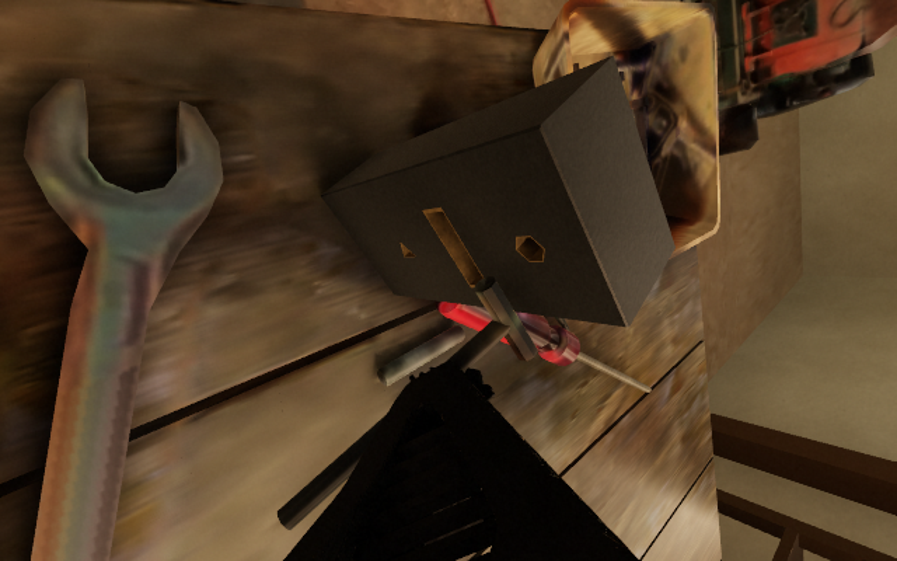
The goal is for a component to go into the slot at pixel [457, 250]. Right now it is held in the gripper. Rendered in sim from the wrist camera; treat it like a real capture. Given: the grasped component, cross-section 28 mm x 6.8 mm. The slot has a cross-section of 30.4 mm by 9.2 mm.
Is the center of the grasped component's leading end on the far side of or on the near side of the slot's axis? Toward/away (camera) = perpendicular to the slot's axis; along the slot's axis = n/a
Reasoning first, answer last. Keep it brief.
Leading end at (515, 312), slot at (457, 250)
Gap along the axis ≈ 9.4 mm
Pushed straight in, it lands at (532, 291)
Its miss has a component of 18.6 px to the near side
Scale that way ≈ 1.68 px/mm
Offset = 18.6 / 1.68 = 11.1 mm
So: near side
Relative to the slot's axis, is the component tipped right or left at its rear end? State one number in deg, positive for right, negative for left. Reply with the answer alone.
-8
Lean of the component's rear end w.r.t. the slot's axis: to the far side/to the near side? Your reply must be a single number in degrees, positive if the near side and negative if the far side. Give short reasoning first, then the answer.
If it were straight, the component would be seen about 61° from end-on
It's seen about 74° from end-on
Its rear end leans 74 - 61 = 13° to the far side, so its leading end points to the near side
So: -13
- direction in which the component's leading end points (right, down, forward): [0.75, -0.63, 0.20]
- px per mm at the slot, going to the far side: 1.6
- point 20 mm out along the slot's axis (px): (417, 291)
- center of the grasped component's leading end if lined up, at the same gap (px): (439, 269)
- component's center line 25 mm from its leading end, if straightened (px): (464, 378)
